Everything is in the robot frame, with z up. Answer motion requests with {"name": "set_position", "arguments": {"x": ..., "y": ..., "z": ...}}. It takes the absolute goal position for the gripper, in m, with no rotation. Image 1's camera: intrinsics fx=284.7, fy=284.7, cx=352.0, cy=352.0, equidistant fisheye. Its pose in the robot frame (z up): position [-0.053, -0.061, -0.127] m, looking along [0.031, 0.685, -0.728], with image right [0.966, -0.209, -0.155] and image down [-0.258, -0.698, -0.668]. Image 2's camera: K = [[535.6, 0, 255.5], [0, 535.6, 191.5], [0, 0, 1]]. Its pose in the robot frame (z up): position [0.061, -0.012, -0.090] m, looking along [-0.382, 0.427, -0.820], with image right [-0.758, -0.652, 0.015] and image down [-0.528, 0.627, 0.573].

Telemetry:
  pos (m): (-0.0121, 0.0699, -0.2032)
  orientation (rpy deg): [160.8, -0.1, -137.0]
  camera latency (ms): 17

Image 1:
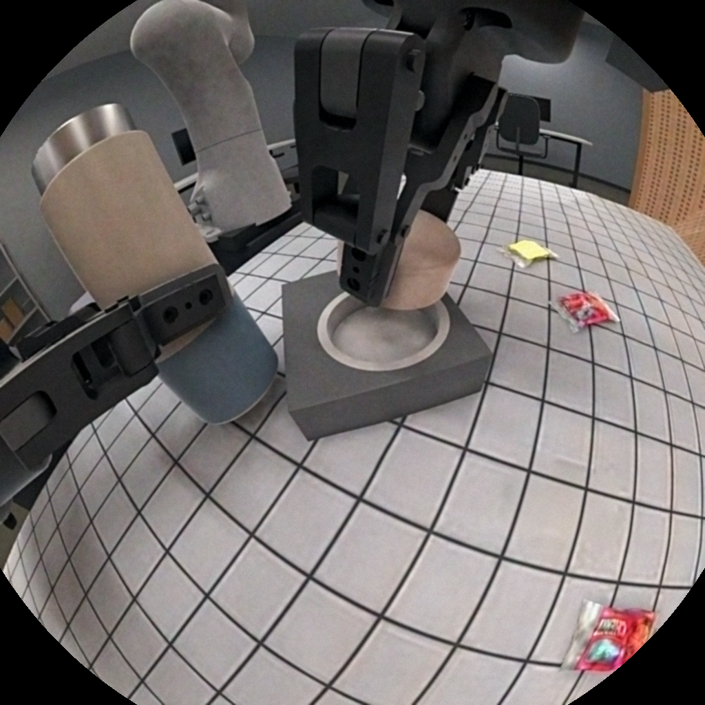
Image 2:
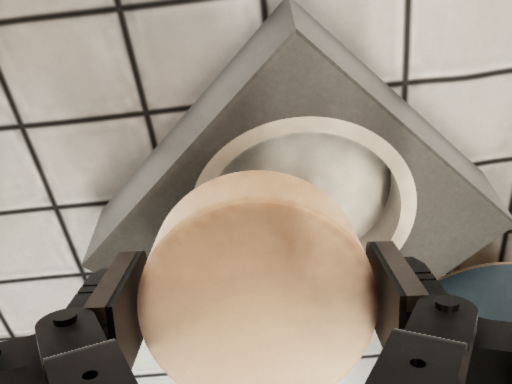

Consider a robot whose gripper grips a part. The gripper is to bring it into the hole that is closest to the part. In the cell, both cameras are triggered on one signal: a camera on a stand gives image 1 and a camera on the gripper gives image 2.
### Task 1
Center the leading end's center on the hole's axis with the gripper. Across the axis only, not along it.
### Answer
{"name": "set_position", "arguments": {"x": -0.0240, "y": 0.0589, "z": -0.2032}}
